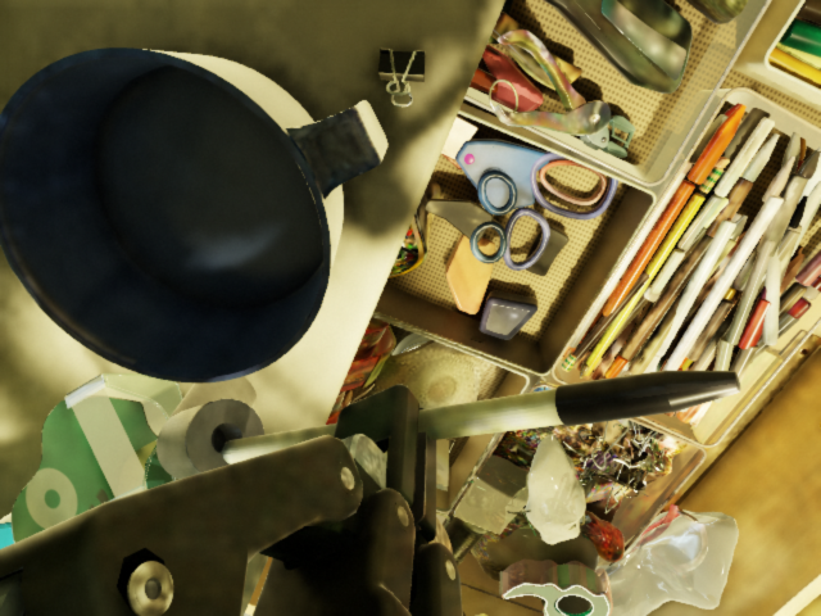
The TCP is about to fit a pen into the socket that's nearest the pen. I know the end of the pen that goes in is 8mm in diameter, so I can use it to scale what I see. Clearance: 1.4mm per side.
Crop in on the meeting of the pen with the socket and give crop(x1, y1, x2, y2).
crop(170, 370, 300, 500)
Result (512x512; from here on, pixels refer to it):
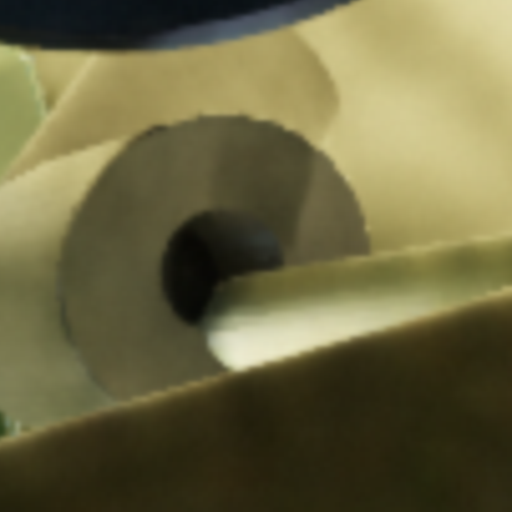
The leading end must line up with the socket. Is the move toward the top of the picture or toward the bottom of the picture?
Up
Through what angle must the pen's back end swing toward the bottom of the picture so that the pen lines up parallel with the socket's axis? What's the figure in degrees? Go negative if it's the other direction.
0
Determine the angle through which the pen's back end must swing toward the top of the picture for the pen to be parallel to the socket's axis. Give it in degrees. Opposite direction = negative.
0
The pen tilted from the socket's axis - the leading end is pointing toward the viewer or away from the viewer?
Toward
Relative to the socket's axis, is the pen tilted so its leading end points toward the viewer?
Yes
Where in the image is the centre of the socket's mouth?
(222, 269)
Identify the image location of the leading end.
(242, 323)
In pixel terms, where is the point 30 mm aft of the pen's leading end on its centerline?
(485, 289)
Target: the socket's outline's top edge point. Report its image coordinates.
(217, 207)
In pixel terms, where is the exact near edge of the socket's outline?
(160, 278)
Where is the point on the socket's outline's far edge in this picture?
(283, 261)
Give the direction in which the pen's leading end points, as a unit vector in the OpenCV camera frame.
[-0.80, 0.23, 0.56]
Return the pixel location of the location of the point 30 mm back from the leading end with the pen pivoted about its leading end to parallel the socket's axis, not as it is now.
(382, 306)
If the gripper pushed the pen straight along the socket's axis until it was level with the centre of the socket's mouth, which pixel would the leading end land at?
(228, 324)
